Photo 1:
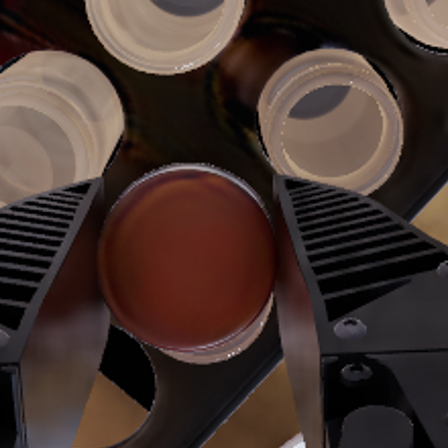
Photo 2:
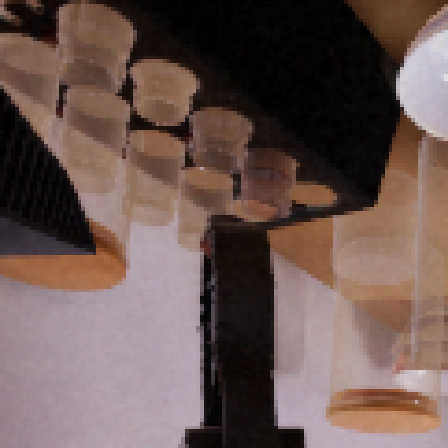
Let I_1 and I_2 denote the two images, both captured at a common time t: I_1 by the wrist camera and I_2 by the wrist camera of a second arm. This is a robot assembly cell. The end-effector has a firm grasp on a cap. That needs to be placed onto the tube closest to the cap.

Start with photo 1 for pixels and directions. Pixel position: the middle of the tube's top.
[202, 300]
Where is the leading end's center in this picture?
[189, 250]
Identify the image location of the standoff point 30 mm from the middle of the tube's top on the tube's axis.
[197, 365]
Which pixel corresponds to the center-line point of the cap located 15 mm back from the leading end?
[187, 261]
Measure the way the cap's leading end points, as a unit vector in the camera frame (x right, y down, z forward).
[-0.06, 0.06, 1.00]
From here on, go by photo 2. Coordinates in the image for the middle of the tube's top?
[264, 210]
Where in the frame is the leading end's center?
[235, 230]
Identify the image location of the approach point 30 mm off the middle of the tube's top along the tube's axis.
[259, 262]
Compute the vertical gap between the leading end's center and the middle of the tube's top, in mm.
13.6 mm
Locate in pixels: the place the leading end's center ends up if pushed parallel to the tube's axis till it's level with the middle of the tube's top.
[237, 206]
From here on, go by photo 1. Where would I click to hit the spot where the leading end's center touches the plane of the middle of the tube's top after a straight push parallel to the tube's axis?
[192, 228]
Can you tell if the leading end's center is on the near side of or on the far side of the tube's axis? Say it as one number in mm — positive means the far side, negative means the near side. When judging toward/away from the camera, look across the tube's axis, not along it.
-13.9
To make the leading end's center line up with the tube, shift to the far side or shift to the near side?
far side
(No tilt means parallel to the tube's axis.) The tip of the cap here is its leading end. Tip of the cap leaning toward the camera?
No
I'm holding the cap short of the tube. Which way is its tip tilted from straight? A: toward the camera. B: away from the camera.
B
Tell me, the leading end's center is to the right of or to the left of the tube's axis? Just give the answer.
left
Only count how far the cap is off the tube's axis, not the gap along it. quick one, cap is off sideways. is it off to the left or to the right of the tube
to the left
